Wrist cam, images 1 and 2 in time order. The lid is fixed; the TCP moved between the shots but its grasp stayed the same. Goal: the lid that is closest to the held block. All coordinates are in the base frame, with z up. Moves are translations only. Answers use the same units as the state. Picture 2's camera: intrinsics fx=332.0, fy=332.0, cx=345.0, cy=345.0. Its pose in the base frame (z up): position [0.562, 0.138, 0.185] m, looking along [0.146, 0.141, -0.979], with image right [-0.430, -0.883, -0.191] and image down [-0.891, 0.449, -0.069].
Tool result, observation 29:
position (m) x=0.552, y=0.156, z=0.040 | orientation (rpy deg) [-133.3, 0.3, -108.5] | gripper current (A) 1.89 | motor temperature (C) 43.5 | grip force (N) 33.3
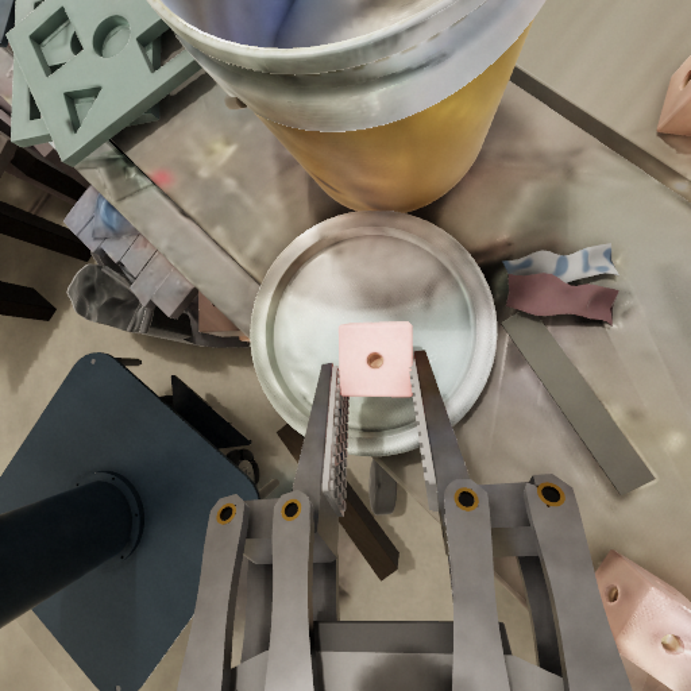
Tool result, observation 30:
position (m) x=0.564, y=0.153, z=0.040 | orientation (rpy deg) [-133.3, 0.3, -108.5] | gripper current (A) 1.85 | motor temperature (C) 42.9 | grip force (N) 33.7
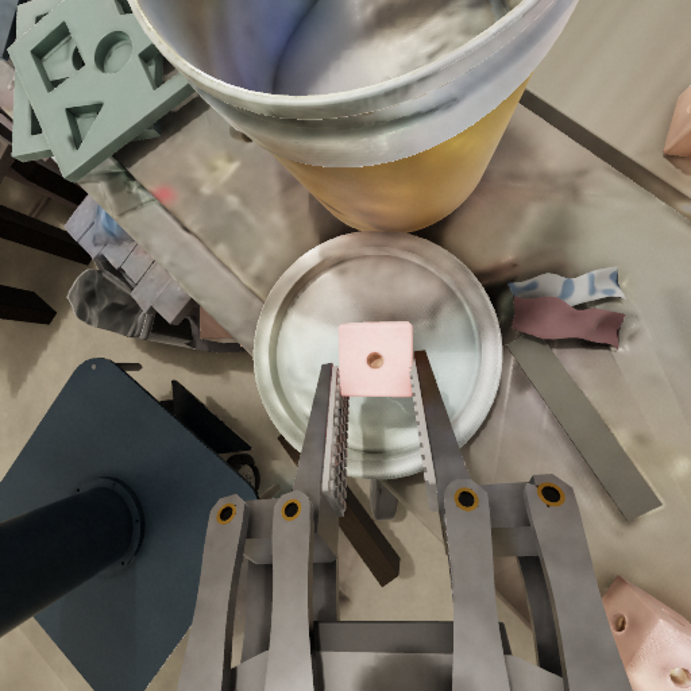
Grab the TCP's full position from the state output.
x=0.564, y=0.153, z=0.040

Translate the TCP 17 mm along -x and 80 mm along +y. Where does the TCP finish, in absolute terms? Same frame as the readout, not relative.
x=0.547, y=0.233, z=0.040

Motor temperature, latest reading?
42.9 C

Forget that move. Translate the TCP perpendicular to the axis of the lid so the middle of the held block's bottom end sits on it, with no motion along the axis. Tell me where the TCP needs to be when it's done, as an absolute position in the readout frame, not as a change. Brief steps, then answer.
Now at x=0.564, y=0.153, z=0.040
Move by x=0.004, y=0.006, z=0.000
x: 0.564 + 0.004 = 0.568
y: 0.153 + 0.006 = 0.159
z: 0.040 + 0.000 = 0.040
So: x=0.568, y=0.159, z=0.040
